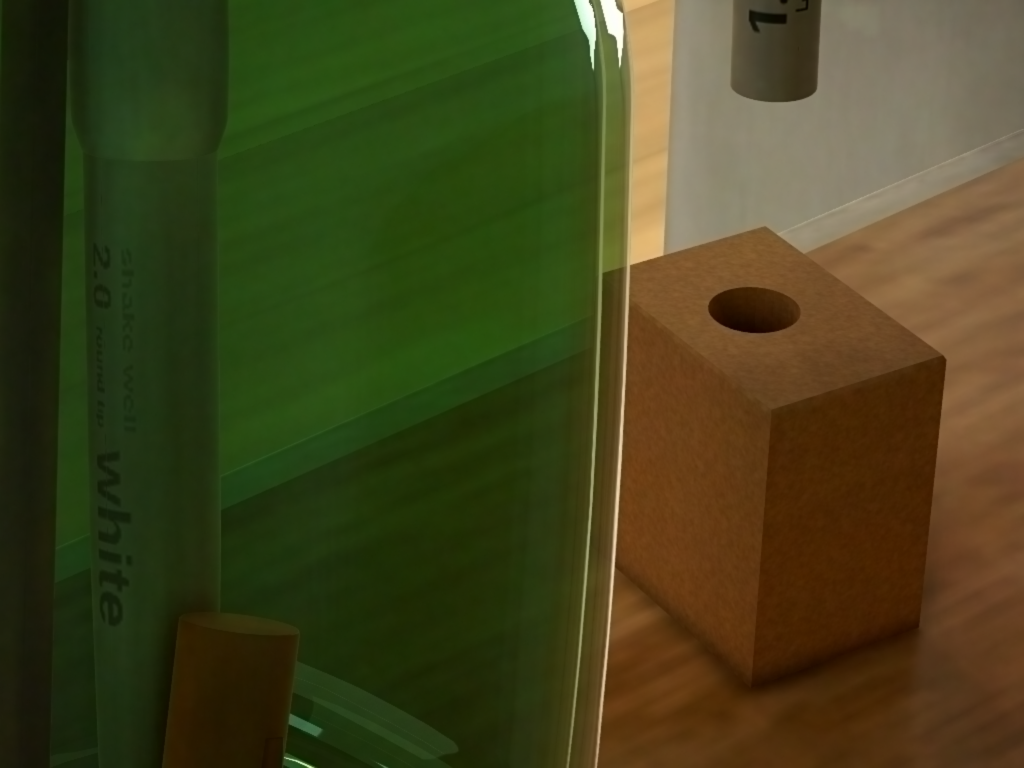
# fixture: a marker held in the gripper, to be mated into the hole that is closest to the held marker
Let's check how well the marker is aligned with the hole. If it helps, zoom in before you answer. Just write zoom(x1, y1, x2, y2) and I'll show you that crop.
zoom(444, 0, 1024, 580)
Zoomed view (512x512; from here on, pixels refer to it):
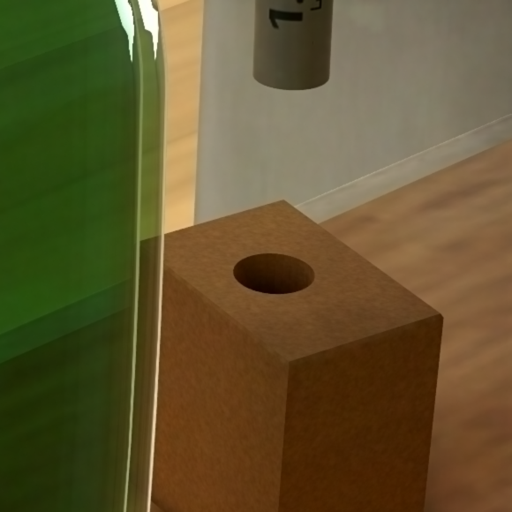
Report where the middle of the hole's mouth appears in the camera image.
(273, 273)
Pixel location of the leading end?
(290, 77)
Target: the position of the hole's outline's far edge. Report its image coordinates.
(275, 253)
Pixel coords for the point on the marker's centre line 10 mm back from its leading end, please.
(293, 11)
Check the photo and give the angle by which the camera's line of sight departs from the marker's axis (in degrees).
69
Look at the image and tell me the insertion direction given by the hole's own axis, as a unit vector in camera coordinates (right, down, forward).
[-0.03, 0.85, 0.52]
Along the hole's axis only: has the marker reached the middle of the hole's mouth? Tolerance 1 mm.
no
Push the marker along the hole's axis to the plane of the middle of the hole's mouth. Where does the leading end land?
(278, 256)
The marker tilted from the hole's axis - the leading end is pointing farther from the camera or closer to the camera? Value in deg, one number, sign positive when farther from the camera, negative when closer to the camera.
-6
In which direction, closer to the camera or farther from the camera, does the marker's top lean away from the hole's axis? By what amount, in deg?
6° farther
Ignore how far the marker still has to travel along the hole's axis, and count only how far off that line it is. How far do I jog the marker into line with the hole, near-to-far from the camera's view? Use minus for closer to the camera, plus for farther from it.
-5.1 mm
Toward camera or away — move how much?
5.1 mm toward the camera.
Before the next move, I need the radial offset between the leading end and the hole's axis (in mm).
5.1
